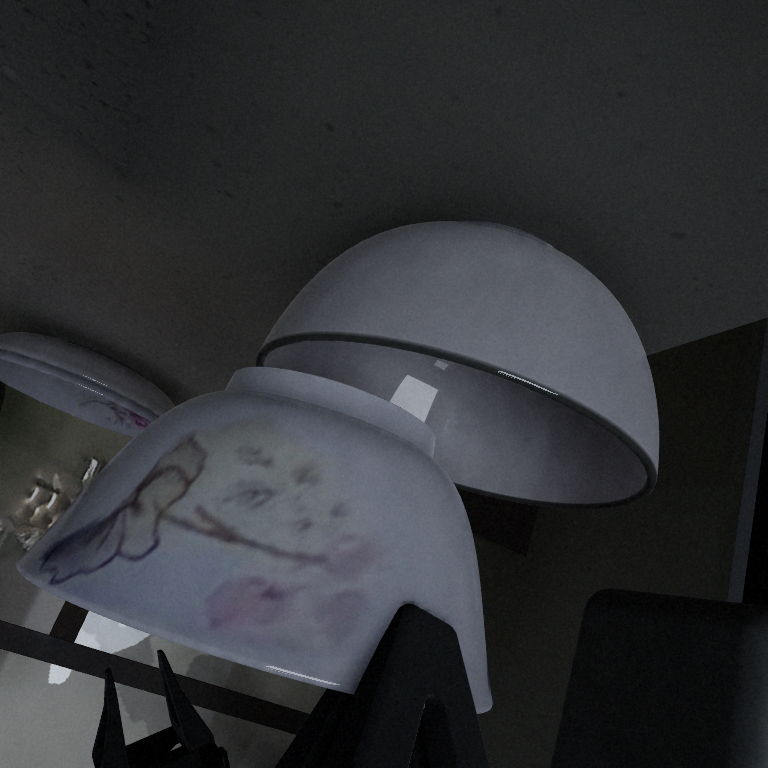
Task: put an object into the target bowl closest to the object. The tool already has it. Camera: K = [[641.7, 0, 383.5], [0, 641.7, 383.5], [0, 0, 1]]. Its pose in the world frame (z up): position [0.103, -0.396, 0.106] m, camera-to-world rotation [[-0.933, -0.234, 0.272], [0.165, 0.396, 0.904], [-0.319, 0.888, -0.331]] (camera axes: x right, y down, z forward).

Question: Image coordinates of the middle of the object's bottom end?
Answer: [334, 409]

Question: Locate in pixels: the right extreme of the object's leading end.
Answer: [435, 440]

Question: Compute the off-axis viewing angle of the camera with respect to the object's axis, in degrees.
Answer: 76 degrees

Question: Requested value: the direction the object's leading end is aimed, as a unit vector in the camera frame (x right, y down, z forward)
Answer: [0.28, -0.91, 0.30]

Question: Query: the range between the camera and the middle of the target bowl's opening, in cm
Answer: 17.9 cm

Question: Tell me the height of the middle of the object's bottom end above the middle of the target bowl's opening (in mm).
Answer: 3.0 mm

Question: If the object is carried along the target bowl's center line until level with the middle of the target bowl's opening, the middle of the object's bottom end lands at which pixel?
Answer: [338, 399]

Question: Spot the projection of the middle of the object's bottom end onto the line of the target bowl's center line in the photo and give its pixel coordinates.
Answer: [439, 448]

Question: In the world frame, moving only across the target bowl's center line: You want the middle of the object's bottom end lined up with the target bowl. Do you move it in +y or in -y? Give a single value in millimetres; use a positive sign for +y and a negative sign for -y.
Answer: 9.8

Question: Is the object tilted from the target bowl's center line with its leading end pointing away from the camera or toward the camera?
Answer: Toward

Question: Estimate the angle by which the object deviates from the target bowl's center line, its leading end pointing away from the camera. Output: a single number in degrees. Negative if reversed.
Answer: -2

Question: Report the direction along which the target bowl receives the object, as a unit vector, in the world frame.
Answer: [0.00, 0.00, -1.00]

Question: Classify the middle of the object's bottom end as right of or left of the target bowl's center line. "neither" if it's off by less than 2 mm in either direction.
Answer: Left

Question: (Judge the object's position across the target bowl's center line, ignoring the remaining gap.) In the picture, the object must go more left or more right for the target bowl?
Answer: More right

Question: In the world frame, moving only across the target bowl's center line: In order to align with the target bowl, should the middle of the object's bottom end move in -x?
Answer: Yes

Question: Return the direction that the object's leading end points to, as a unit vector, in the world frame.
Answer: [0.03, -0.05, -1.00]

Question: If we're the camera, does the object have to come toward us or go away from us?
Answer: away from us

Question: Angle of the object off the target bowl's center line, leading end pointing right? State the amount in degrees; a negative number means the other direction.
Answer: -2

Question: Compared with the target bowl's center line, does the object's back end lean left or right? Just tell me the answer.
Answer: Right
